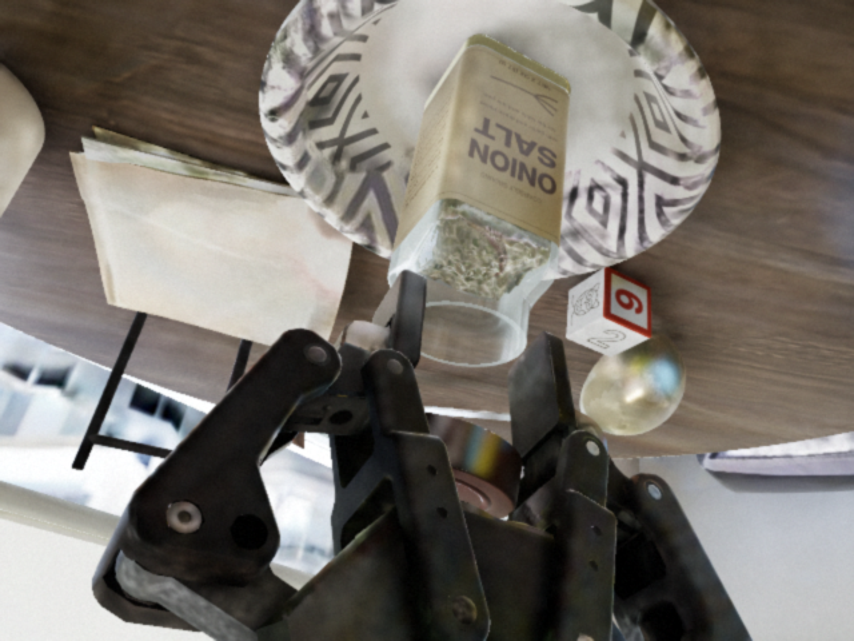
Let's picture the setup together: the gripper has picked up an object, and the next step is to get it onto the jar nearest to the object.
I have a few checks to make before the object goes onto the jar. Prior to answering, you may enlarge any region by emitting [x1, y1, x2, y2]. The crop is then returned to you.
[300, 230, 600, 530]
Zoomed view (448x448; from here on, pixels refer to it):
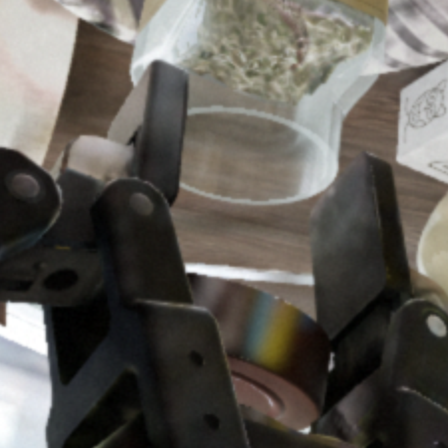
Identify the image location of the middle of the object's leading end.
[210, 325]
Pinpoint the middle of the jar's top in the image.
[238, 159]
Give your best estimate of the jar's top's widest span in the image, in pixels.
199 px
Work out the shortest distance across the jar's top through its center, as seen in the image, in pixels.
95 px
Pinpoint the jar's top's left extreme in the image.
[140, 144]
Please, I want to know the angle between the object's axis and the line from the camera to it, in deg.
69 degrees
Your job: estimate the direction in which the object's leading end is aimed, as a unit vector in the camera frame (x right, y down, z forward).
[0.23, -0.82, 0.52]
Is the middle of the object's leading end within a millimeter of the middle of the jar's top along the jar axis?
No
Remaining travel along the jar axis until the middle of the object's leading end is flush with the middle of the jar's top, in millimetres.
33.1 mm
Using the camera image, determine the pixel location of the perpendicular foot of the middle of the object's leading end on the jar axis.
[214, 321]
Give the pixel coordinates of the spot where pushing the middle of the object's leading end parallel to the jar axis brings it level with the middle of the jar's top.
[234, 165]
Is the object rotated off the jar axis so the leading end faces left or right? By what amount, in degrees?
Right, 5 degrees
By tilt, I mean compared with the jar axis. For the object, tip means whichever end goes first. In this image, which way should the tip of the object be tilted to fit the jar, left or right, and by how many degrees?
Left, 5 degrees
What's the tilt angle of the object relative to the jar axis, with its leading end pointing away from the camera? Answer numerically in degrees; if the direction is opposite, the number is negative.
2
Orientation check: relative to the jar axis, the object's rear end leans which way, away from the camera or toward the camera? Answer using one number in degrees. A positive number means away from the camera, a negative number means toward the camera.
-2
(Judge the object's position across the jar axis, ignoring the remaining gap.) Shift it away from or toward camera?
Toward
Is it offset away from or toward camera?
Away
